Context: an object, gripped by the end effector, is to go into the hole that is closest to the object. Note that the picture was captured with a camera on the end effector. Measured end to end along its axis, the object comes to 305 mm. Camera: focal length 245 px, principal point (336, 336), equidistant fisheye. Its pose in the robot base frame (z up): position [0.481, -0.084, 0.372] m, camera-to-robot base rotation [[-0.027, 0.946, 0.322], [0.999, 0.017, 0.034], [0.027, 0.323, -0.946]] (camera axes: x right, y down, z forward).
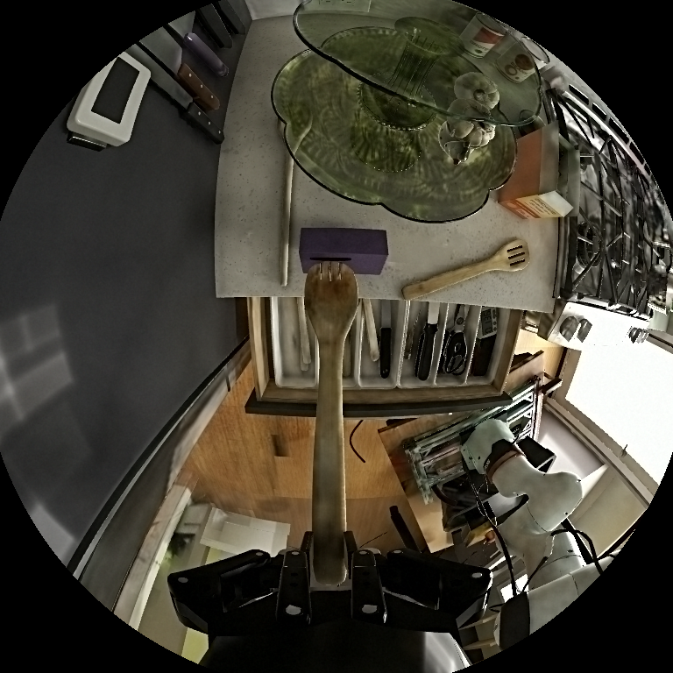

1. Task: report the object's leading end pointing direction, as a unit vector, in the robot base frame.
[-0.64, 0.00, -0.77]
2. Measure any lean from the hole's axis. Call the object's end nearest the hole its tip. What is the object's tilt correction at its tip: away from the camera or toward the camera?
The tip needs 19° toward the camera.
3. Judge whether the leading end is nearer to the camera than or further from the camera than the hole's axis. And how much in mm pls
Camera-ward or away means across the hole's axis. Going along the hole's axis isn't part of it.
Unclear from this view: probably between 7.0 mm nearer and 3.0 mm further. I'd look again from closer, or from another side.
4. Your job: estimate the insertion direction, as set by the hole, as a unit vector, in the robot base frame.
[-0.85, 0.00, -0.53]
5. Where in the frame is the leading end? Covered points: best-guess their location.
(330, 261)
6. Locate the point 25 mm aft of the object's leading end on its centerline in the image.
(330, 276)
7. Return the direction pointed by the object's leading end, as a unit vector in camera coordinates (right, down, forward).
[-0.01, -0.85, 0.52]
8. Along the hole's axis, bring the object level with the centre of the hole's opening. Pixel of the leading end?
(330, 259)
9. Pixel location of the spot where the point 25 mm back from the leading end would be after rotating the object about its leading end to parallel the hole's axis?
(330, 281)
